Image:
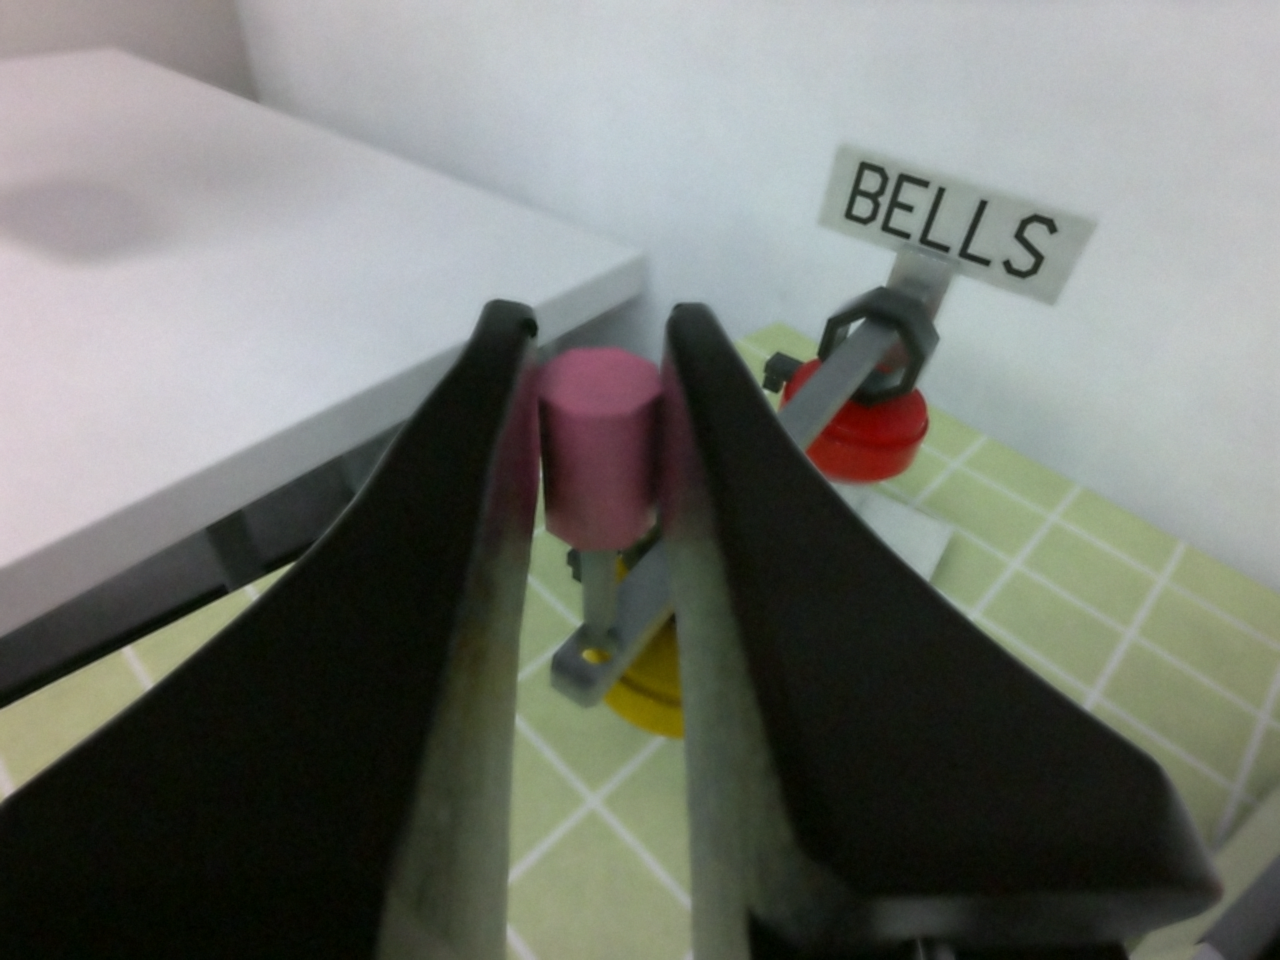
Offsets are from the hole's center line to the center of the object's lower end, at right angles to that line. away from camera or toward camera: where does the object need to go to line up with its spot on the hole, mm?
toward camera, 0.7 mm

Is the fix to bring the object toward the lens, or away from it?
Toward the lens, 0.7 mm.

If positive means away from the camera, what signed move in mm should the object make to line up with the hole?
-0.7 mm

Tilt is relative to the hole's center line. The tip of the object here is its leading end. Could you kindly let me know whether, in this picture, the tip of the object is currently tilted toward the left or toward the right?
The tip is tilted toward the right.

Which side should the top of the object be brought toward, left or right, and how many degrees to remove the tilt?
Right, 4°

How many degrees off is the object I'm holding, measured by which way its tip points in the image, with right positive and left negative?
4°

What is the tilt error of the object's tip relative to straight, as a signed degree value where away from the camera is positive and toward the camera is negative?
-3°

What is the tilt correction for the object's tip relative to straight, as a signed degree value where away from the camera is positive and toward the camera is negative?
+3°
